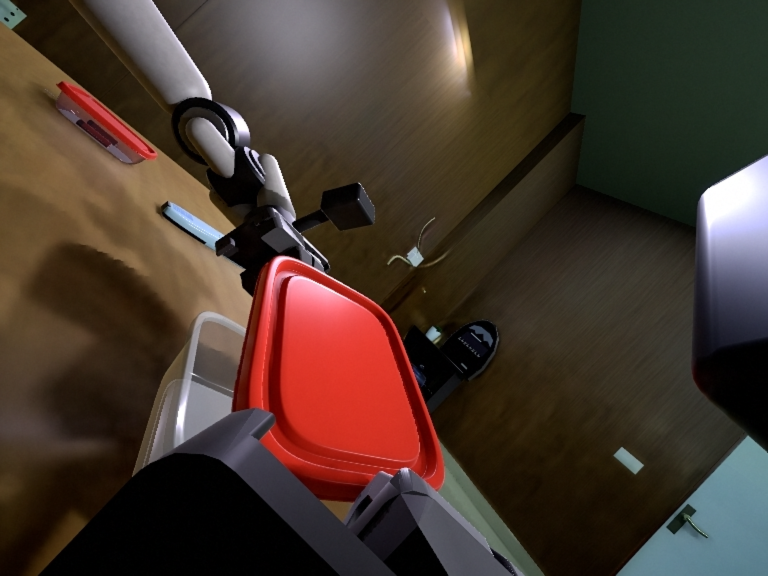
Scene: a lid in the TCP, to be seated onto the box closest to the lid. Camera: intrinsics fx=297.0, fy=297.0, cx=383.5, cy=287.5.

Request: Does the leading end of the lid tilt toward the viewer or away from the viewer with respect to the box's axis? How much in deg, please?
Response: 20° away
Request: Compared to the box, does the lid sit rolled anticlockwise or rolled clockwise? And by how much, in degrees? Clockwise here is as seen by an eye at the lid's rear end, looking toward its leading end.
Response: 1° clockwise
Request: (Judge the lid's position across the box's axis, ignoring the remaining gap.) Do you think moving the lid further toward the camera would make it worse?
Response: Yes
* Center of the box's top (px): (274, 402)
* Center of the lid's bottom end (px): (342, 358)
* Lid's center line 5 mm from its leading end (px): (347, 353)
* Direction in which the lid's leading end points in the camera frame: [-0.65, 0.68, 0.32]
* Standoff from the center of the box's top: 50.8 mm
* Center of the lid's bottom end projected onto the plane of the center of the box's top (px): (282, 417)
